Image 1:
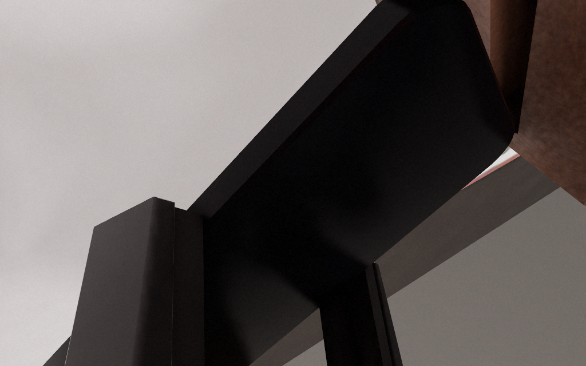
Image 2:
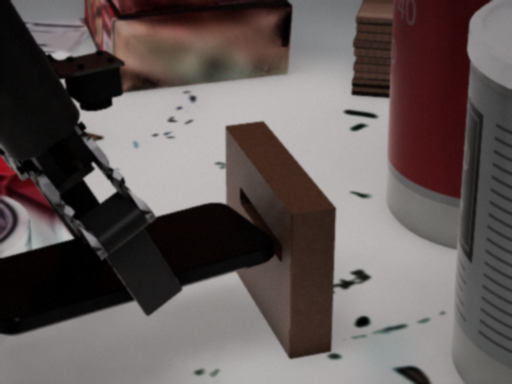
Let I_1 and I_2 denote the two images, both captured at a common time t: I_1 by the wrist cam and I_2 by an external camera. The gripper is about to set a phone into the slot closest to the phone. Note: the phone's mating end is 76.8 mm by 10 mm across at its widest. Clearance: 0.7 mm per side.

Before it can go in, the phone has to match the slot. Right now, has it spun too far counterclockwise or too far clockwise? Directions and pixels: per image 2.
counterclockwise

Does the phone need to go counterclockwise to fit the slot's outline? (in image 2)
No

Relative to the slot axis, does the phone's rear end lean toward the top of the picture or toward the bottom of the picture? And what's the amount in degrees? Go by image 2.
down, 6°

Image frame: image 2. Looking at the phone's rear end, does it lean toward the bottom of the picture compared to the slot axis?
yes

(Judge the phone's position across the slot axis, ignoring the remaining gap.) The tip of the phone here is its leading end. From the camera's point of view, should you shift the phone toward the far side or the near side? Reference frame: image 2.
The far side

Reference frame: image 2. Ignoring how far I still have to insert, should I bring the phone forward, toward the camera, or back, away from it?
I should bring it back.

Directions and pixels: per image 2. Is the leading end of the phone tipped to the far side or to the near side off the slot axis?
far side

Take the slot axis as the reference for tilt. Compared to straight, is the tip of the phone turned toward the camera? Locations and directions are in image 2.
No
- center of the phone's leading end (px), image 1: (486, 71)
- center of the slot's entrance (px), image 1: (508, 50)
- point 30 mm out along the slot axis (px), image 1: (410, 134)
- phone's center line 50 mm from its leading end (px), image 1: (340, 204)
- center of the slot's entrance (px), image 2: (260, 223)
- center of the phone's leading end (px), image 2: (251, 227)
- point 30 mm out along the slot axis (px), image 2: (209, 231)
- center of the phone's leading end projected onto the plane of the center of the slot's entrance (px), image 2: (261, 226)
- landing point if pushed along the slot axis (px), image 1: (506, 54)
